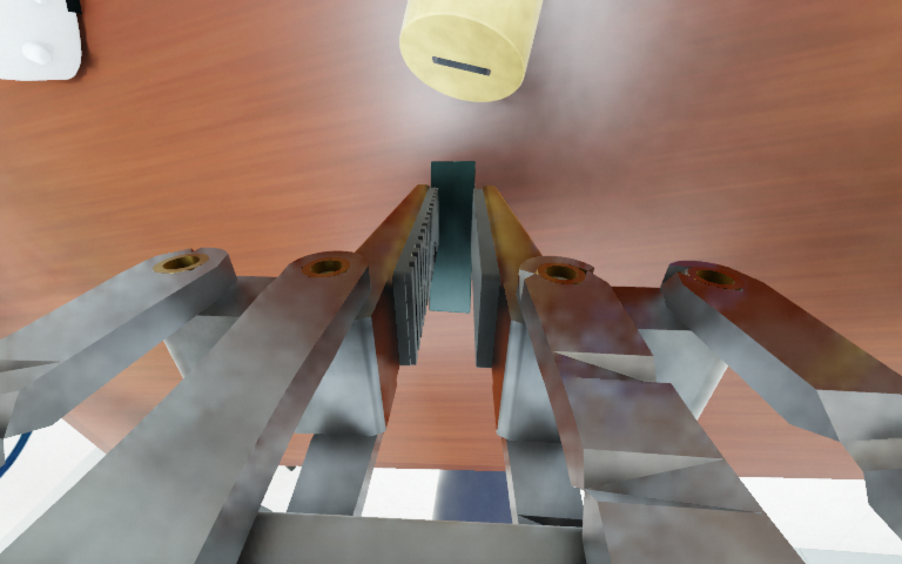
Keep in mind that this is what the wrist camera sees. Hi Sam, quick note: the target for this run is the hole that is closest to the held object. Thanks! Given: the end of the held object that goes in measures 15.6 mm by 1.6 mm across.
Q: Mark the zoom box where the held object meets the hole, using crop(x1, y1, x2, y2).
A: crop(320, 10, 670, 360)
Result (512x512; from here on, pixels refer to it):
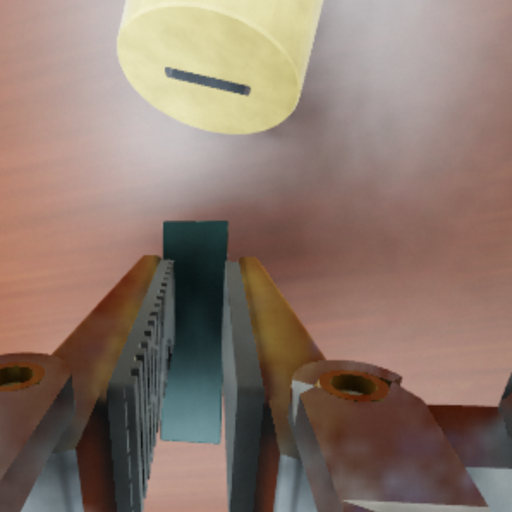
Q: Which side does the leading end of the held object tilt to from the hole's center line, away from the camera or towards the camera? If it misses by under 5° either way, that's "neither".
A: towards
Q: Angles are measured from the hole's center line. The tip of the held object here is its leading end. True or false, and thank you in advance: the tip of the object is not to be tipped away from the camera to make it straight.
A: False
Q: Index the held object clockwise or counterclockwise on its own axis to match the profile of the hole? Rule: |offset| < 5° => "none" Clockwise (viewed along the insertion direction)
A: clockwise
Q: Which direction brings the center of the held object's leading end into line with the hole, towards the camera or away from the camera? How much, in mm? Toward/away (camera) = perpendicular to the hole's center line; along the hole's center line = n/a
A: towards, 4 mm
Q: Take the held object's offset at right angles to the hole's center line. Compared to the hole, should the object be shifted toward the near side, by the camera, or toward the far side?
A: Toward the near side, 4 mm.
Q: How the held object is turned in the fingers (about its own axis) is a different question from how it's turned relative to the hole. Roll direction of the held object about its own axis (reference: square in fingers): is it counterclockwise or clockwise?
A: counterclockwise
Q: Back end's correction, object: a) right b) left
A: b
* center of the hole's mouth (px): [207, 81]
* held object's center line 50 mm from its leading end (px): [190, 428]
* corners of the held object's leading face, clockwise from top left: [162, 220], [228, 220], [228, 221], [164, 222]
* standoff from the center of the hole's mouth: 29 mm
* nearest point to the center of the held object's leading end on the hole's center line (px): [177, 209]
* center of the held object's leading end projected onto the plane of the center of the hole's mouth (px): [225, 98]
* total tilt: 14°
